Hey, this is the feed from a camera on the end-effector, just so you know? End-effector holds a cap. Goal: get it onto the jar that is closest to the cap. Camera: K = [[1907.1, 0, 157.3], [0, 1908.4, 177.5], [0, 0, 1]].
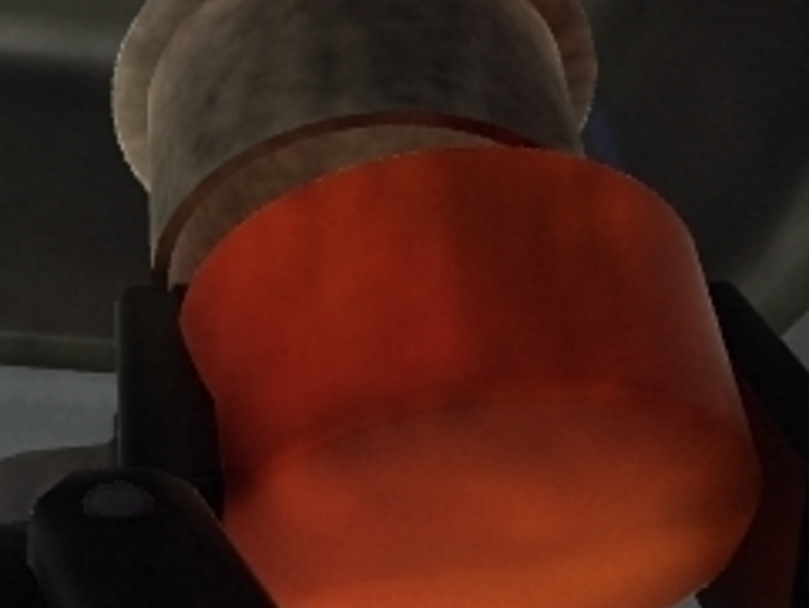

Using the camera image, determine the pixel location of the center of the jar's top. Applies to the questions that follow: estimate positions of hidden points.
[377, 277]

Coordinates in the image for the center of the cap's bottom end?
[435, 311]

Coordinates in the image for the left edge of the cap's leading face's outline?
[182, 352]

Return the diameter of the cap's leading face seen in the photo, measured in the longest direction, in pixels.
523

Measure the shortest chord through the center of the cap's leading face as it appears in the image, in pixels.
297

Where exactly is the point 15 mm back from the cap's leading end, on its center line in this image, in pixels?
[464, 465]

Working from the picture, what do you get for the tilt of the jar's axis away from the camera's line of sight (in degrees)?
48.4

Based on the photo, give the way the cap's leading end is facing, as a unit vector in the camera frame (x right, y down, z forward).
[-0.06, -0.77, 0.64]

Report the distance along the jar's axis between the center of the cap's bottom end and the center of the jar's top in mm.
3 mm

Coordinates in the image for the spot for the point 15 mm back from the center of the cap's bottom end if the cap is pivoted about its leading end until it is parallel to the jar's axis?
[461, 455]

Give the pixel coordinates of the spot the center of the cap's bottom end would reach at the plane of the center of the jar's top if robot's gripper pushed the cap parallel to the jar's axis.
[430, 281]

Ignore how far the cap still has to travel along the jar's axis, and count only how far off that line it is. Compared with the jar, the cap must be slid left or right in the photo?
Left

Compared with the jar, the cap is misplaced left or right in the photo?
Right

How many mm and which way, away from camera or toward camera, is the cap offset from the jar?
2 mm away from the camera.

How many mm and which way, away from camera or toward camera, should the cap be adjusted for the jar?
2 mm toward the camera.

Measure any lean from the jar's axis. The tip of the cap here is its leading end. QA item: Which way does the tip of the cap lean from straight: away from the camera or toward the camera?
The tip leans 5.7° toward the camera.

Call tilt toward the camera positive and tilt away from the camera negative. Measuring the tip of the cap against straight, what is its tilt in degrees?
+5.7°

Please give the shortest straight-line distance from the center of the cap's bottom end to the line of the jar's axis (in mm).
5

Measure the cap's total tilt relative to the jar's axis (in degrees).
5.7
